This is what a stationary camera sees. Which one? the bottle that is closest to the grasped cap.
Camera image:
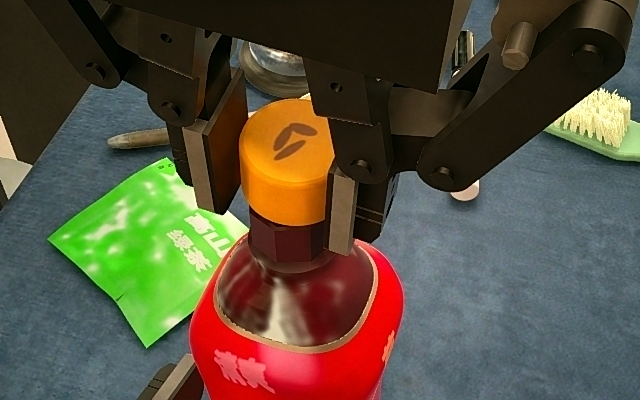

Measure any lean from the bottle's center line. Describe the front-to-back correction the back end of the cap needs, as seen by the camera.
Leaning away from the camera

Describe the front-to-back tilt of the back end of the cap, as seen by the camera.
Leaning toward the camera

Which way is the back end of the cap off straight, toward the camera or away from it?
Toward the camera, by 6°.

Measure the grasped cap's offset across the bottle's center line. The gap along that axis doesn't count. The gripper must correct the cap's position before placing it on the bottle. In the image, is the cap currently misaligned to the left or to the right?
To the right

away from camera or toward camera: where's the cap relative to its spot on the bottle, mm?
away from camera, 2.1 mm
